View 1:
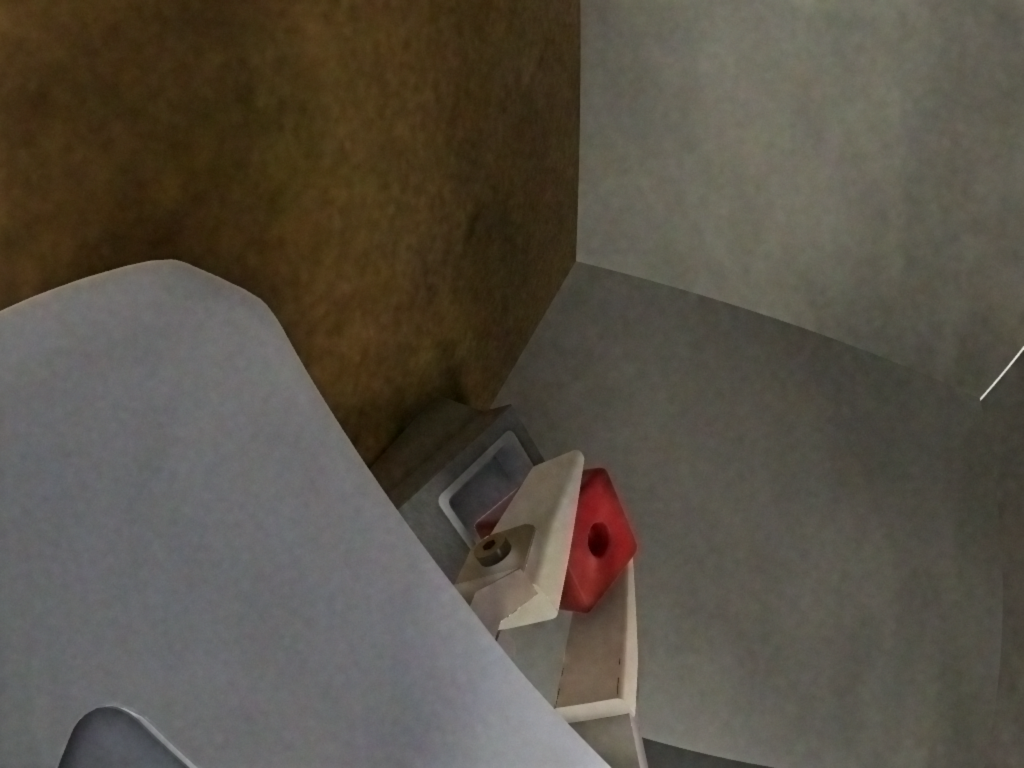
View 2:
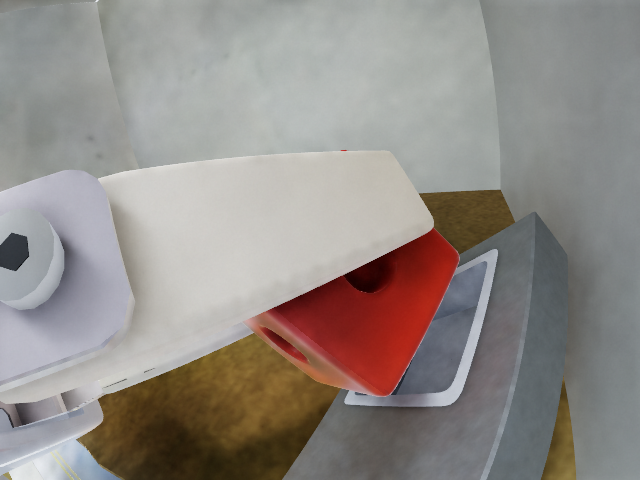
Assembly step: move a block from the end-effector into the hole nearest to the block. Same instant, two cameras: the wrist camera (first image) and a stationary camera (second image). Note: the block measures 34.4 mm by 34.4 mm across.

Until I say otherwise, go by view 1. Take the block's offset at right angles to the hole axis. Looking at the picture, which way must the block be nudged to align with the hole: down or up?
Up

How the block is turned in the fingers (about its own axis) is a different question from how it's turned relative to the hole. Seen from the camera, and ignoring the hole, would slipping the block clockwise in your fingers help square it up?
No

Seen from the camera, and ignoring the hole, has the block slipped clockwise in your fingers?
Yes

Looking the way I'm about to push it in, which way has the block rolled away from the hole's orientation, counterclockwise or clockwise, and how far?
Clockwise, 8°.

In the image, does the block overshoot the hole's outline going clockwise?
Yes.

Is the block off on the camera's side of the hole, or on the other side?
the camera's side

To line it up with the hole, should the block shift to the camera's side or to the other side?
the other side
